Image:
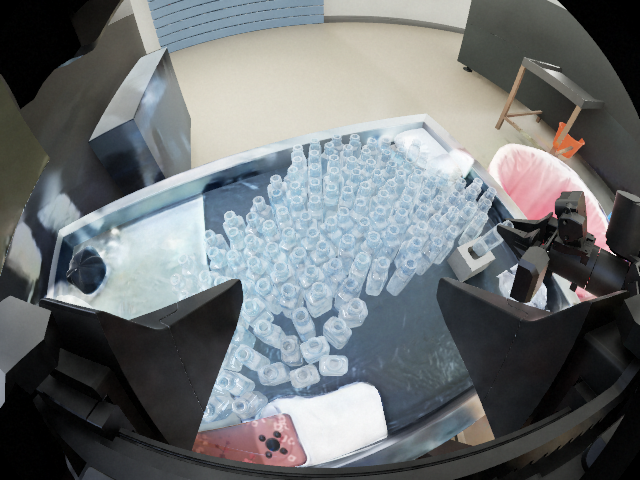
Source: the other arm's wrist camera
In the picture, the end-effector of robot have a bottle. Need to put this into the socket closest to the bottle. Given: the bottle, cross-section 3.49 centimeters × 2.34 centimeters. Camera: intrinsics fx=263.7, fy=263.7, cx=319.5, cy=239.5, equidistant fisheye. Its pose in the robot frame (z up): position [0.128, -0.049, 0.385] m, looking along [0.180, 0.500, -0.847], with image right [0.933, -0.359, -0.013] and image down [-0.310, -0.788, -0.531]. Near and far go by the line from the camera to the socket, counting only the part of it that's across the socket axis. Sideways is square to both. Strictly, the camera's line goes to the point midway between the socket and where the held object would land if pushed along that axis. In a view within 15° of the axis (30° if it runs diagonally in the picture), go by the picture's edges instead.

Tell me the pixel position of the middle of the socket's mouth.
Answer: (477, 251)
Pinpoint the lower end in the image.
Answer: (480, 247)
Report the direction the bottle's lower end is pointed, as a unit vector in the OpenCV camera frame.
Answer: [-0.07, 0.41, 0.91]
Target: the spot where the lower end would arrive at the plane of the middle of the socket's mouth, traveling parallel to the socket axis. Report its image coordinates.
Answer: (478, 249)
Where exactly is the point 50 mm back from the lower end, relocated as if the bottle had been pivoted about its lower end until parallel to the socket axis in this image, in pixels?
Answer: (494, 230)
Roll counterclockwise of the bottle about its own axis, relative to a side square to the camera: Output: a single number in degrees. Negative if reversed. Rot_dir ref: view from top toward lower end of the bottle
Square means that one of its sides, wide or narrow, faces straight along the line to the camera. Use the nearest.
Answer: 9
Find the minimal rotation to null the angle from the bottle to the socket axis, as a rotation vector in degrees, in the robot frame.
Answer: [-9, -2, 0]
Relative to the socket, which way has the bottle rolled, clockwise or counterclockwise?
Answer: Counterclockwise
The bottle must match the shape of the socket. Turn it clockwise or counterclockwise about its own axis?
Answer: Clockwise
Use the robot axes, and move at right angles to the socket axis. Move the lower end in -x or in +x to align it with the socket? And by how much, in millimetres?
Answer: Can't tell exactly from this view: somewhere between 11.0 mm -x and 0.0 mm. A closer look or another angle would help.
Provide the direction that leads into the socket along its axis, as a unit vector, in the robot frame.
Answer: [0.00, 0.00, -1.00]
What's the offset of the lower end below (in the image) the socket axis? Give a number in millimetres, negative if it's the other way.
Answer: -0.6
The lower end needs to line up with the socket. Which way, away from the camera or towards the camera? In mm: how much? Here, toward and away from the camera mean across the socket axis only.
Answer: Can't tell exactly from this view: somewhere between 8.0 mm towards and 2.0 mm away. A closer look or another angle would help.
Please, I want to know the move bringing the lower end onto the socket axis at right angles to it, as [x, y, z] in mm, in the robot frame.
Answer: [-5.5, -2.2, 0.0]
